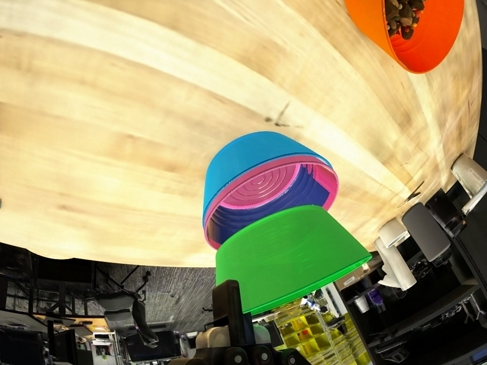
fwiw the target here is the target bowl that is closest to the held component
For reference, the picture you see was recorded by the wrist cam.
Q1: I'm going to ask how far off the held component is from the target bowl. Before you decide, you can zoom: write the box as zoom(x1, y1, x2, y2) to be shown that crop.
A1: zoom(150, 75, 440, 365)
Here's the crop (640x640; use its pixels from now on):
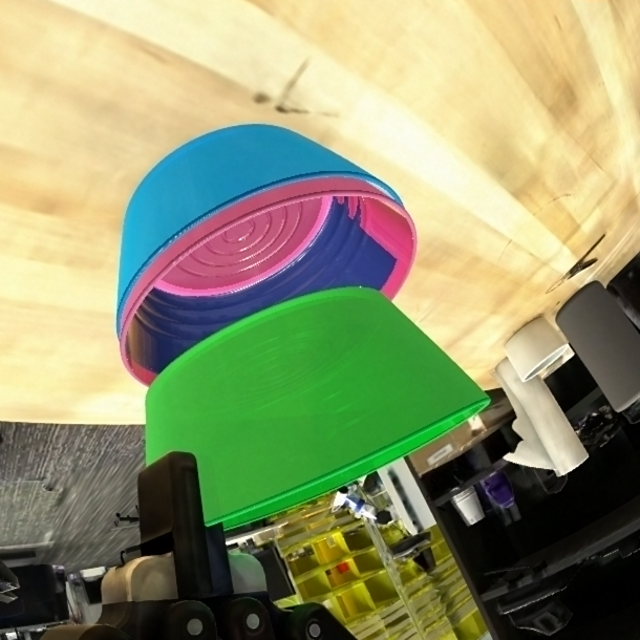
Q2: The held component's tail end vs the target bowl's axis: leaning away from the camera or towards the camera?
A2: Away
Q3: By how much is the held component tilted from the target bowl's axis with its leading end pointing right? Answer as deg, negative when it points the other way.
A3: 2
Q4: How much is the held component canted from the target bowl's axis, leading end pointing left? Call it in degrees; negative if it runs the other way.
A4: -2
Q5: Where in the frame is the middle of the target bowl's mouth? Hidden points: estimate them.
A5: (280, 315)
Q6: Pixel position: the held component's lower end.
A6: (271, 359)
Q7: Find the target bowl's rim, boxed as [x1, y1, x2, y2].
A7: [126, 195, 413, 395]
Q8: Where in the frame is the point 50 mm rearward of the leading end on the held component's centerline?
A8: (327, 489)
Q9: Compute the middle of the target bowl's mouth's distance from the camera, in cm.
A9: 18.4 cm
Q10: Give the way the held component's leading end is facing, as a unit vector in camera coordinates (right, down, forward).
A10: [-0.32, -0.76, 0.57]
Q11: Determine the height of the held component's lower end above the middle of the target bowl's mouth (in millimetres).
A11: 14 mm
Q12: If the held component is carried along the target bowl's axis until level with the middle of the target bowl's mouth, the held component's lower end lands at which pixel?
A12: (257, 327)
